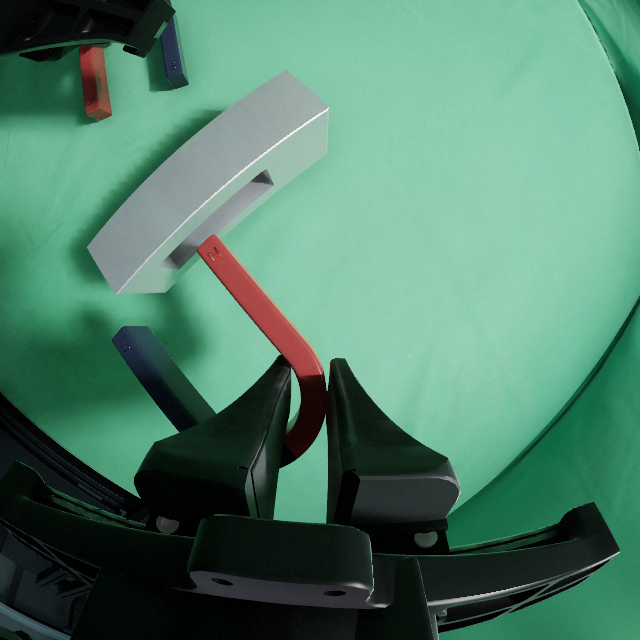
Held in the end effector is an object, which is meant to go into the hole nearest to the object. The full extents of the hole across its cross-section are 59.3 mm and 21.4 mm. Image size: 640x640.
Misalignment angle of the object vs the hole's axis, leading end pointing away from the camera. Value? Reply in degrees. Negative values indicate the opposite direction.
5
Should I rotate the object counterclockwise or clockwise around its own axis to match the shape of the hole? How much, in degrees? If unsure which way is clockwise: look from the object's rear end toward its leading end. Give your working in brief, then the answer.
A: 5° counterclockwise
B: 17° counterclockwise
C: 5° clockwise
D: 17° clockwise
Across its leading end, its midline runs from x=123, y=338 to x=221, y=239
Matched to the hole, that would run from x=126, y=337 to x=219, y=238
So it's rolled about 5° clockwise
Answer: A
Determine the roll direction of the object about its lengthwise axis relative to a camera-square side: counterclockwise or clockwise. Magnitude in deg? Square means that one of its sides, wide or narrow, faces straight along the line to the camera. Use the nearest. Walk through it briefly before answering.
Across its leading end, its midline runs from x=123, y=338 to x=221, y=239
Square to the camera, that would run from x=112, y=336 to x=225, y=247
So it's rolled about 18° counterclockwise
Answer: 18° counterclockwise
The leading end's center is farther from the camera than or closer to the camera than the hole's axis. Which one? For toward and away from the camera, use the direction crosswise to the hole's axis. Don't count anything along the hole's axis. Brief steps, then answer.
Leading end at x=167, y=290, hole at x=217, y=222
Gap along the axis ≈ 11.7 mm
Pushed straight in, it lands at x=152, y=268
Its miss has a component of 4.4 px closer to the camera
Scale that way ≈ 0.89 px/mm
Offset = 4.4 / 0.89 = 4.9 mm
Answer: closer
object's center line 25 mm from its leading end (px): x=204, y=339
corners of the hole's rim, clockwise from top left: x=157, y=267, x=266, y=168, x=274, y=185, x=178, y=269
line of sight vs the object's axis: 68°
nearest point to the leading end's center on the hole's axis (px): x=233, y=242
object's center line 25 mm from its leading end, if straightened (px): x=205, y=339
